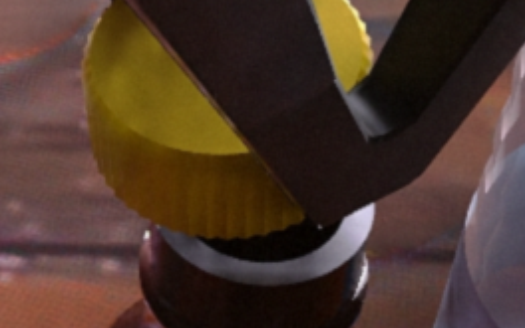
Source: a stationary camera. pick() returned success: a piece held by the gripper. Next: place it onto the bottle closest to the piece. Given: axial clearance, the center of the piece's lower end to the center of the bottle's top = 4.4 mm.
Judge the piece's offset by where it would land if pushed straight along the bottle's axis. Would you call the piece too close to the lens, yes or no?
No
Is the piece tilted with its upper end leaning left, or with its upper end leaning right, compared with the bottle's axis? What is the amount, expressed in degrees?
Left, 4°
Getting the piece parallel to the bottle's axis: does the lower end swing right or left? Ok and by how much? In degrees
Left, 4°
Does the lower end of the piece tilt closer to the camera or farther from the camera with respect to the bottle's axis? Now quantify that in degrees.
Farther, 4°
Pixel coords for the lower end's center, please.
x=225, y=128
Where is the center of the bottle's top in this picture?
x=259, y=196
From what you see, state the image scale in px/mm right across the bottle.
9.0
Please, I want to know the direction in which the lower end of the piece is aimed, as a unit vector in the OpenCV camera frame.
[0.20, 0.59, 0.78]
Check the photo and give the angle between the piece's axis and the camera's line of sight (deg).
38°
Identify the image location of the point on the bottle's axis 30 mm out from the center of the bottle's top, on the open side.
x=283, y=4
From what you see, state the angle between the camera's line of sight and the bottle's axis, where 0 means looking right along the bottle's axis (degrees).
40°
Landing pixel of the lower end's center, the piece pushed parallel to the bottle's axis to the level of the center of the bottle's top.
x=223, y=153
